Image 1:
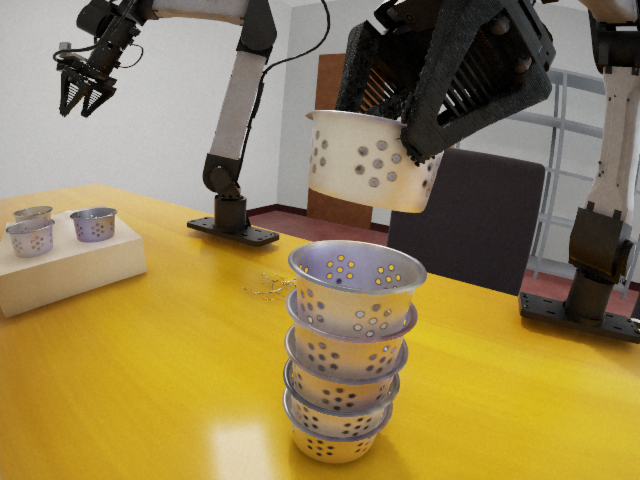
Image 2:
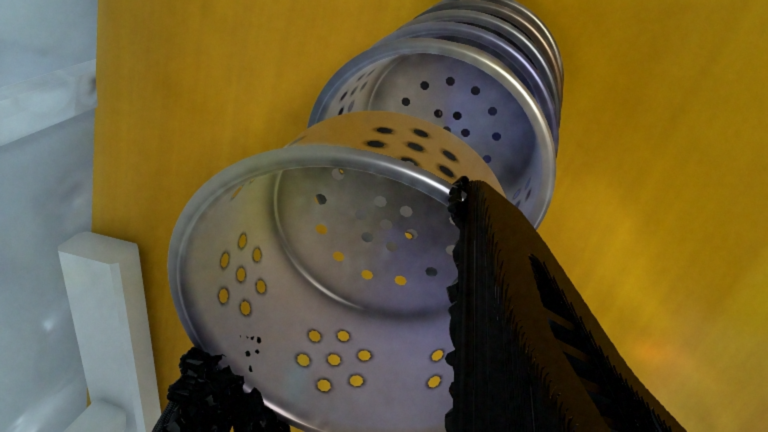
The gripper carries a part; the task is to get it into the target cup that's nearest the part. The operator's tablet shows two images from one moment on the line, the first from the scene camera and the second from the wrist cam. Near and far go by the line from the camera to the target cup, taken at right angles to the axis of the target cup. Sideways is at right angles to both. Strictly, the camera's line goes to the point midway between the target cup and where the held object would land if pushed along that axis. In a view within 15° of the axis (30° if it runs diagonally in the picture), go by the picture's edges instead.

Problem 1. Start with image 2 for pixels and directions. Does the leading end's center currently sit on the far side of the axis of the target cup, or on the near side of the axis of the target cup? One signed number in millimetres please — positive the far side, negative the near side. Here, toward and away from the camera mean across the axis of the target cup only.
0.6
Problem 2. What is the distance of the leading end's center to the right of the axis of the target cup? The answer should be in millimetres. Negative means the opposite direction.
-0.8
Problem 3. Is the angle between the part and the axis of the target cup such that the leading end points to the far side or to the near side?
Near side
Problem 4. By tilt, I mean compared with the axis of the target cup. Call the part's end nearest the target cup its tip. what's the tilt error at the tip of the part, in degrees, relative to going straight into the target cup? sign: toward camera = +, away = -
+2.9°
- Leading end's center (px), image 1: (365, 198)
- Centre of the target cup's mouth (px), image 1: (358, 261)
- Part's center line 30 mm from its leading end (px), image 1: (377, 140)
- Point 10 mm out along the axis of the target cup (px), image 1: (360, 243)
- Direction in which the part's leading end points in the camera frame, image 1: [-0.19, 0.95, 0.25]
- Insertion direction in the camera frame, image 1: [-0.08, 0.95, 0.29]
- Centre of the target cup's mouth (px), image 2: (422, 170)
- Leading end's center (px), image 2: (386, 223)
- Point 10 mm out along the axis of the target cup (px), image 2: (414, 184)
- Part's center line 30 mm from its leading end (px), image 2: (354, 304)
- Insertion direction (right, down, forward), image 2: [0.28, -0.44, 0.85]
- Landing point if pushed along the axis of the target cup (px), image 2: (419, 170)
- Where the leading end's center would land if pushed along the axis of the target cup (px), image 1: (358, 262)
